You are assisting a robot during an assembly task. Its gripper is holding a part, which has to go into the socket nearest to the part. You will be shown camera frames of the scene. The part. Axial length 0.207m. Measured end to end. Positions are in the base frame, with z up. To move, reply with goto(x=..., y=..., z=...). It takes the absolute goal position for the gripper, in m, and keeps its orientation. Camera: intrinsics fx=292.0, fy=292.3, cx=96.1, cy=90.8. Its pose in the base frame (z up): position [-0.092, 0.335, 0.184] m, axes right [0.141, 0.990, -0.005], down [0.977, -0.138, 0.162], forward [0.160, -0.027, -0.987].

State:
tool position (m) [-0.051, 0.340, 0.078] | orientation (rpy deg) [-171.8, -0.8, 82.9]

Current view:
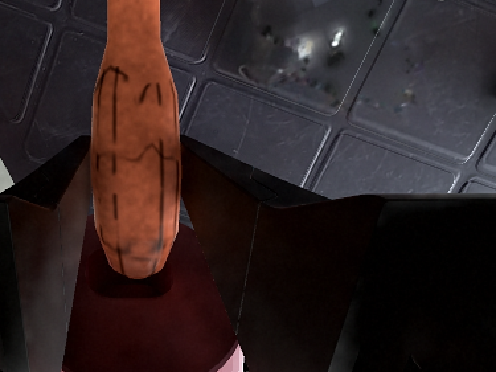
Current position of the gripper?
[-0.051, 0.340, 0.078]
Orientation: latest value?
[-171.8, -0.8, 82.9]
